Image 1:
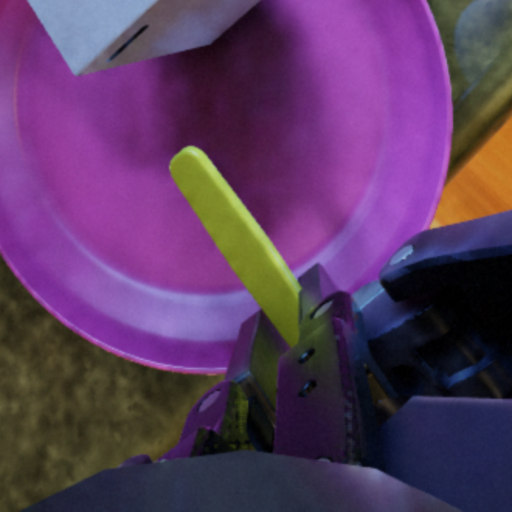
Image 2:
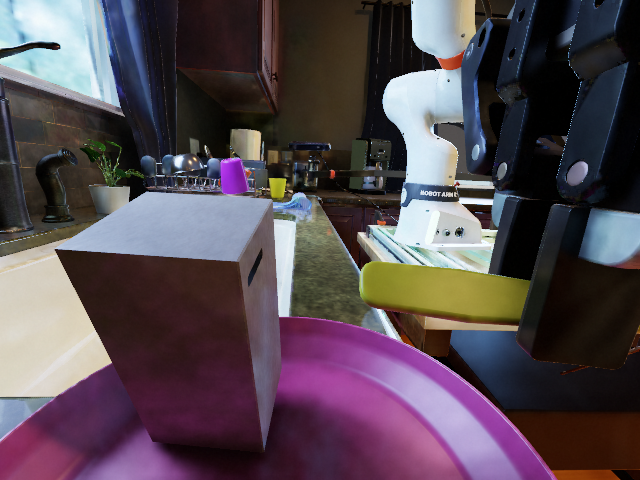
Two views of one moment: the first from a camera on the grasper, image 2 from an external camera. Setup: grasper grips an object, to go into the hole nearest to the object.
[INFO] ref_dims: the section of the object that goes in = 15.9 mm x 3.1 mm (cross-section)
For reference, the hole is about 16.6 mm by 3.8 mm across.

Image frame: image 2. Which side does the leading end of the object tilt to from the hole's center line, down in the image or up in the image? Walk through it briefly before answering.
Leading end at [359, 281]
30 mm back along its center line: [466, 295]
If it were straight, that would be at [468, 289]
The difference has a component of 6.4 px down in the image
At about 3.64 px/mm, that's 6.4 / 3.64 = 1.8 mm
Its back end leans asin(1.8 / 30) = 3° that way, so its leading end points up in the image
Final answer: Up
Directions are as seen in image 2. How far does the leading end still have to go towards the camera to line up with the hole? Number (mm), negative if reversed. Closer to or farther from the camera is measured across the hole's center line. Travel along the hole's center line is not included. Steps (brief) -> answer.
Image 2: leading end at [359, 281], hole at [255, 266]
Image 1: leading end at [178, 152], hole at [127, 43]
Let g be the gap along the axis, d the offset away from image 2's camera, and s the offset downward in image 2
s ≈ 2.4 mm
In image 2 it looks 28.9 mm out along the axis: 0.97 g + 0.25 d = 28.9
In image 1 it looks -4.8 mm across the axis (right is positive): 0.98 d - 0.17 s = -4.8
Solving: g = 30.9 mm, d = -4.5 mm
Final answer: -4.5
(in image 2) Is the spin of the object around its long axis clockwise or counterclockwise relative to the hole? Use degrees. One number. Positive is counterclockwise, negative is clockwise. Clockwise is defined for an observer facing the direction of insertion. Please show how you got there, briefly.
Across its leading end, its midline runs from [359, 300] to [360, 264]
Matched to the hole, that would run from [360, 295] to [359, 269]
So it's rolled about 23° counterclockwise
Final answer: 23
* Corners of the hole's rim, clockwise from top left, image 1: [104, 62], [144, 25], [150, 24], [111, 61]
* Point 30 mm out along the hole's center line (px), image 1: [191, 137]
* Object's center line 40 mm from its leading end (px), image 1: [279, 297]
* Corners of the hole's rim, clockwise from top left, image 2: [262, 246], [262, 256], [248, 288], [247, 278]
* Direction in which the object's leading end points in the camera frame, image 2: [-0.99, -0.13, 0.02]
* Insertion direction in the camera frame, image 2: [-1.00, -0.06, 0.05]
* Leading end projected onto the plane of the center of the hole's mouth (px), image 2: [250, 273]
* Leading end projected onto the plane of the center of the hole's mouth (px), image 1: [113, 55]
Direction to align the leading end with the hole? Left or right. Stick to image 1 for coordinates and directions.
Right
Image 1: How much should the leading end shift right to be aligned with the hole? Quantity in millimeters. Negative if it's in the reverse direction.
4.8
